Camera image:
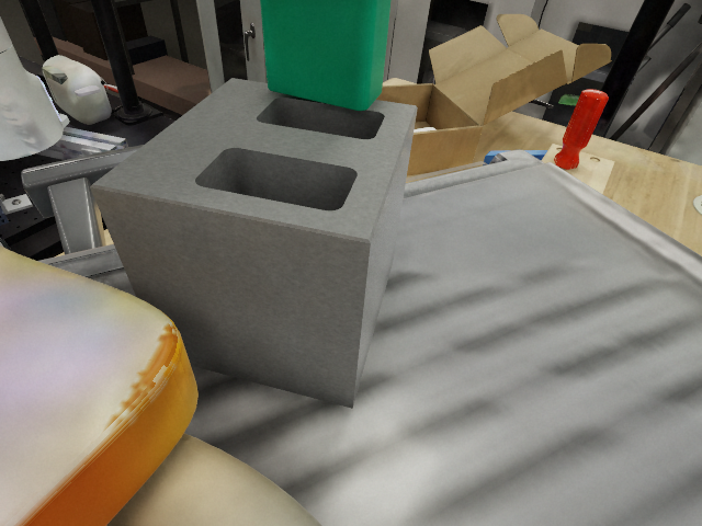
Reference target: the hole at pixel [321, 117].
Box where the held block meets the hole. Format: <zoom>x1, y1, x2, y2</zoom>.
<zoom>170, 0, 430, 260</zoom>
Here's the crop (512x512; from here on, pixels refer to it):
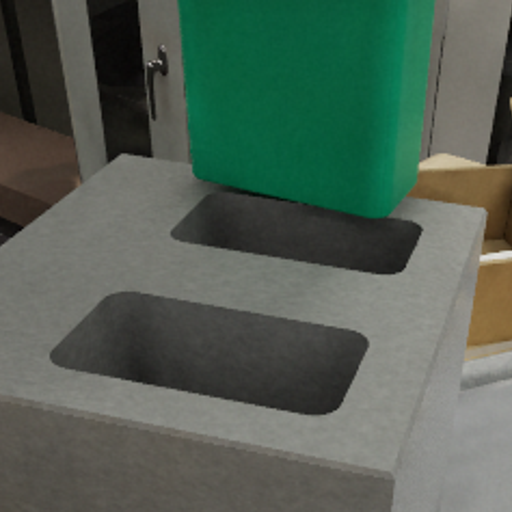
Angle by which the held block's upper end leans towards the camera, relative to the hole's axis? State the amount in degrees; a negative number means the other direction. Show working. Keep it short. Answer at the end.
Bottom at (305, 178)
10 mm back along its center line: (306, 101)
If it were straight, that would be at (306, 100)
The difference has a component of 0.9 px nearer to the camera
At about 2.48 px/mm, that's 0.9 / 2.48 = 0.4 mm
Its upper end leans asin(0.4 / 10) = 2° that way, so its bottom points further from the camera
Final answer: 2
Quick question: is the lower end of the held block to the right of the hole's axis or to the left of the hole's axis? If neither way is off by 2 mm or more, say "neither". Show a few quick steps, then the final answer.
Bottom at (305, 178), hole at (299, 230)
Gap along the axis ≈ 0.9 mm
Pushed straight in, it lands at (305, 184)
Its miss has a component of 6.2 px to the right
Scale that way ≈ 7.62 px/mm
Offset = 6.2 / 7.62 = 0.8 mm
Final answer: neither
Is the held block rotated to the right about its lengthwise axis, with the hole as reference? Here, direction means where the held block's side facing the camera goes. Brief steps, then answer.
Across its bottom, its midline runs from (212, 157) to (403, 200)
Matched to the hole, that would run from (207, 162) to (407, 194)
So it's rolled about 7° to the left
Final answer: No
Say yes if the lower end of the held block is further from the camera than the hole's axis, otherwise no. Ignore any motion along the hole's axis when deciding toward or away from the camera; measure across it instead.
Yes
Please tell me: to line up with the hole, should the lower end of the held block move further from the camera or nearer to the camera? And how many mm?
Nearer, 14.7 mm
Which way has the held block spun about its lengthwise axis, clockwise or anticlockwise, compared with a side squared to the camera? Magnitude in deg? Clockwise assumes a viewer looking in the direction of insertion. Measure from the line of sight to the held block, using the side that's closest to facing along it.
Clockwise, 24 degrees
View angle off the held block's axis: 67 degrees
